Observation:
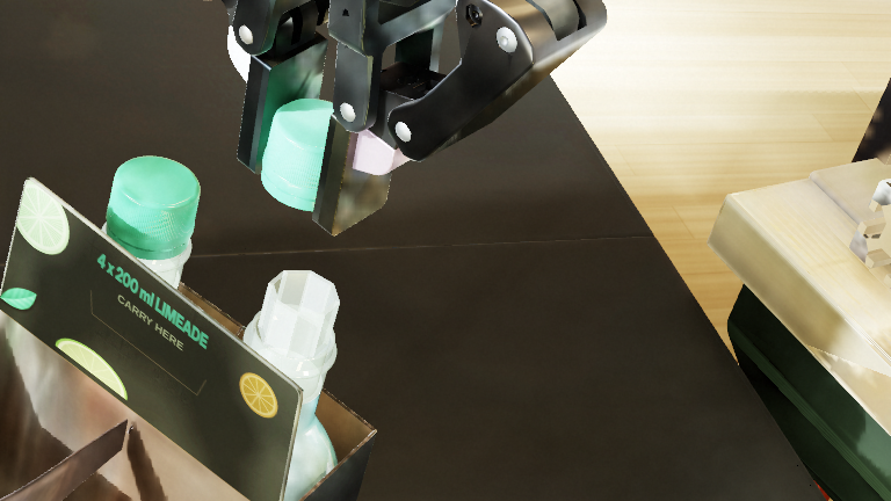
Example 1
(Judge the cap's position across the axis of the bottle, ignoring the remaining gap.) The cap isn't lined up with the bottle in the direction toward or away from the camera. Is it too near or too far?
Too far
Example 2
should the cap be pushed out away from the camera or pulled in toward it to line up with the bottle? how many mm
pulled in toward the camera, 4.9 mm
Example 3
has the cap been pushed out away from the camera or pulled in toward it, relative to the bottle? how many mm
pushed out away from the camera, 4.9 mm
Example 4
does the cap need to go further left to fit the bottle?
no
